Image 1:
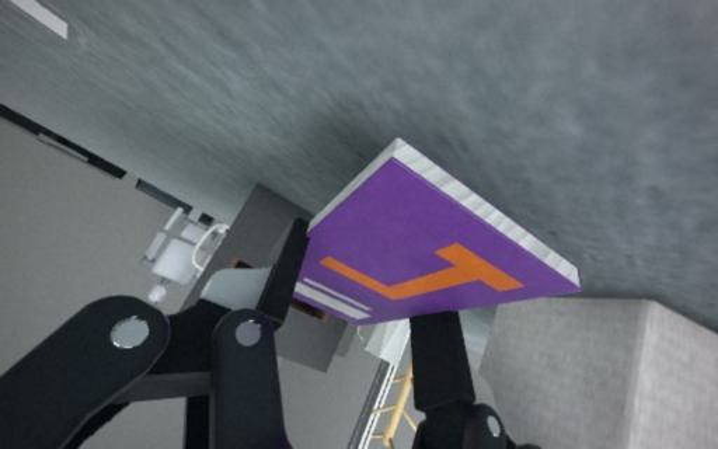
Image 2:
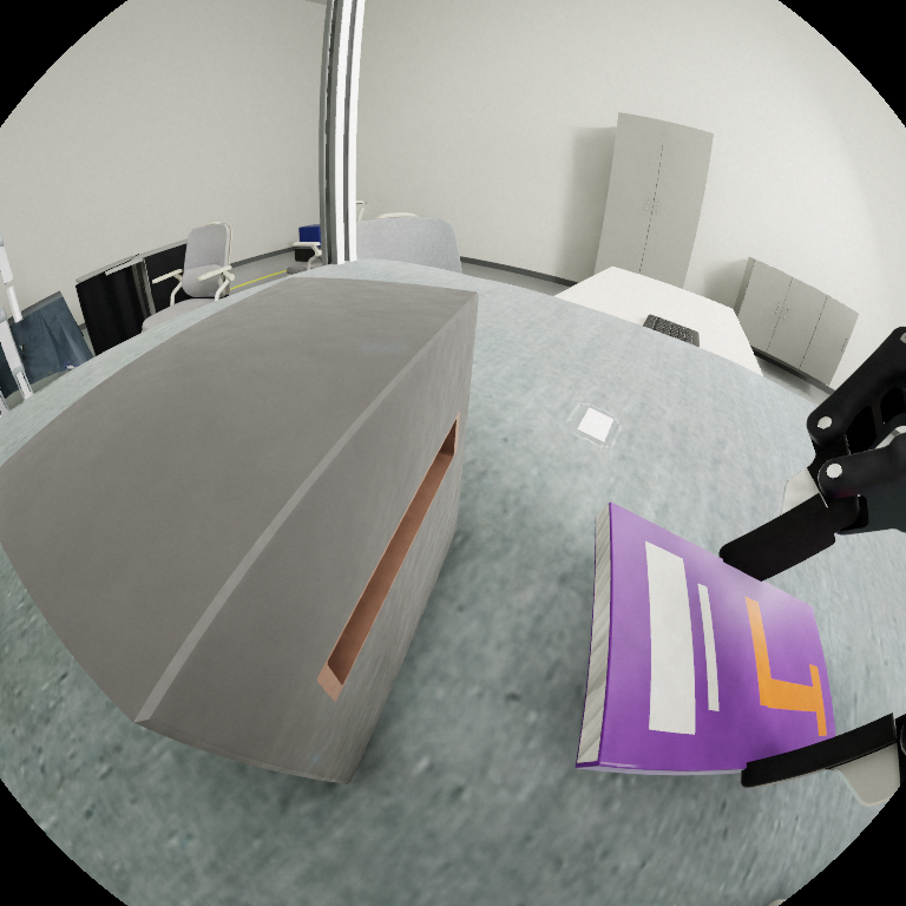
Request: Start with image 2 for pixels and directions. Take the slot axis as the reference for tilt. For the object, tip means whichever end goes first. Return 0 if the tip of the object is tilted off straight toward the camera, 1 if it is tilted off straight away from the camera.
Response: 0
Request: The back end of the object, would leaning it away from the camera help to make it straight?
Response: No
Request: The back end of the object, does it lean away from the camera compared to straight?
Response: Yes
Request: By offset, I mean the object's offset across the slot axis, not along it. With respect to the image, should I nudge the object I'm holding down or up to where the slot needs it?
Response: up
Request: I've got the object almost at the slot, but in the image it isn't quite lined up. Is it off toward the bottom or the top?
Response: bottom
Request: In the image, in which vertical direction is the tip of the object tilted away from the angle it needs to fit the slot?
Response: Up
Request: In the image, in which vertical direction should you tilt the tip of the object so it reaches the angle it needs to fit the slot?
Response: Down
